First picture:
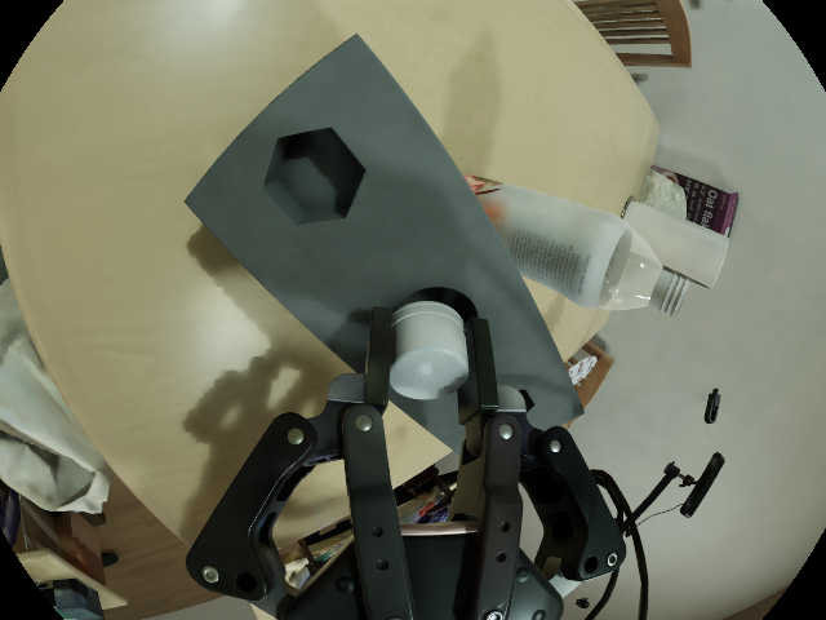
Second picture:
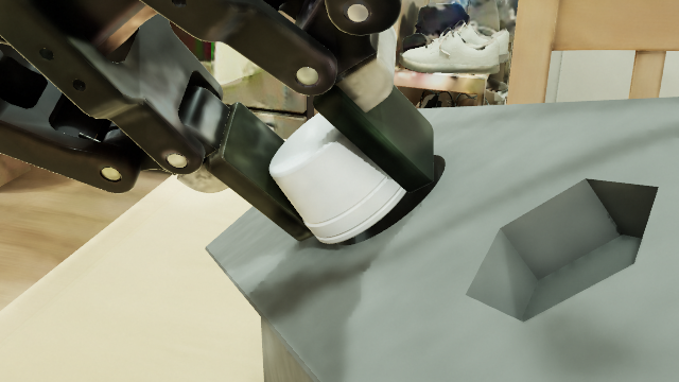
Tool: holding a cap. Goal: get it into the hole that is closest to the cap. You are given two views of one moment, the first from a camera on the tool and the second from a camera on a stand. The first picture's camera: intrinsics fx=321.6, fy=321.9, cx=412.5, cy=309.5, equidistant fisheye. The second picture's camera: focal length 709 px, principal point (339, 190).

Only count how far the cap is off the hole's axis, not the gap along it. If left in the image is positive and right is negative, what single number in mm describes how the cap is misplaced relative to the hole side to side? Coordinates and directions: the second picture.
+4.9 mm
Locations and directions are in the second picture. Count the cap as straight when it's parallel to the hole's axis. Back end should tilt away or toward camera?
away
